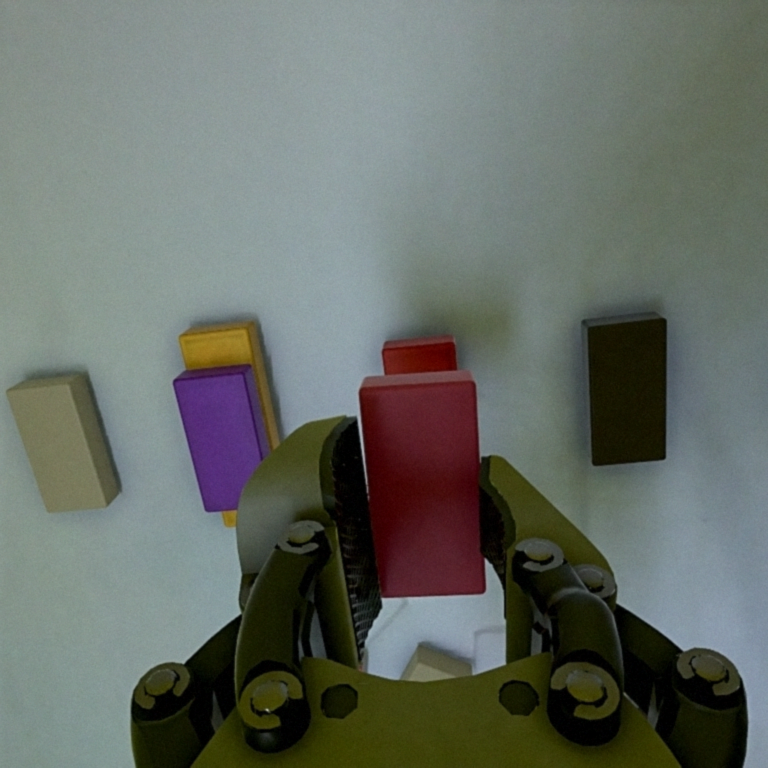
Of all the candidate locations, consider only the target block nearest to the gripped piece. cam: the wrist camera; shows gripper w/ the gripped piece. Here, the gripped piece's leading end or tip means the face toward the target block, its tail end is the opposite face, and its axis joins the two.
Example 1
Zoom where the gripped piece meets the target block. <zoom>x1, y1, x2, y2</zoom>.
<zoom>210, 210, 660, 660</zoom>
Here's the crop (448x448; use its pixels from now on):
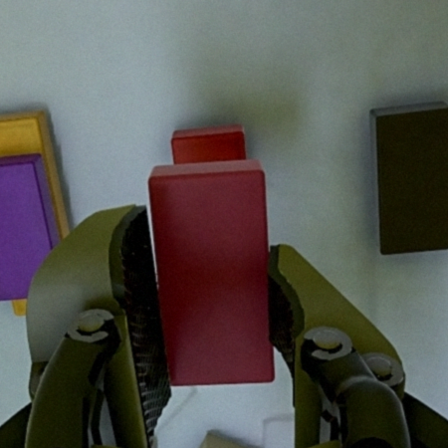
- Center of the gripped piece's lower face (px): [213, 265]
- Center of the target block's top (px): [214, 205]
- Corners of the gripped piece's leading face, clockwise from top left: [151, 164], [261, 157], [271, 359], [170, 363]
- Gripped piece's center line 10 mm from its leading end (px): [213, 280]
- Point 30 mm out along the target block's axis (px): [213, 236]
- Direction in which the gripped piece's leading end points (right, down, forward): [0.06, -0.26, 0.96]
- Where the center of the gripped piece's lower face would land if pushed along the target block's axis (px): [215, 166]
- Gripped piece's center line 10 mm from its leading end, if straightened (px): [213, 283]
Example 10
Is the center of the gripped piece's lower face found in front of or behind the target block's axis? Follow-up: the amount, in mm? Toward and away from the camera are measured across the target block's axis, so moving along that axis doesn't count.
In front, 16.7 mm
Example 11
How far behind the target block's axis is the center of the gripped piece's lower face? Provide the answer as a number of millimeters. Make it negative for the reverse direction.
-16.7
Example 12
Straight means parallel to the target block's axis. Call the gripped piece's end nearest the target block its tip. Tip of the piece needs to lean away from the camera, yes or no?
No
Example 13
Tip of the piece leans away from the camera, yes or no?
Yes
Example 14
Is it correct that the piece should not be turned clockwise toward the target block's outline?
Yes
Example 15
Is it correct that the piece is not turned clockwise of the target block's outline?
No
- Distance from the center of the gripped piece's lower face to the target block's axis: 16.7 mm
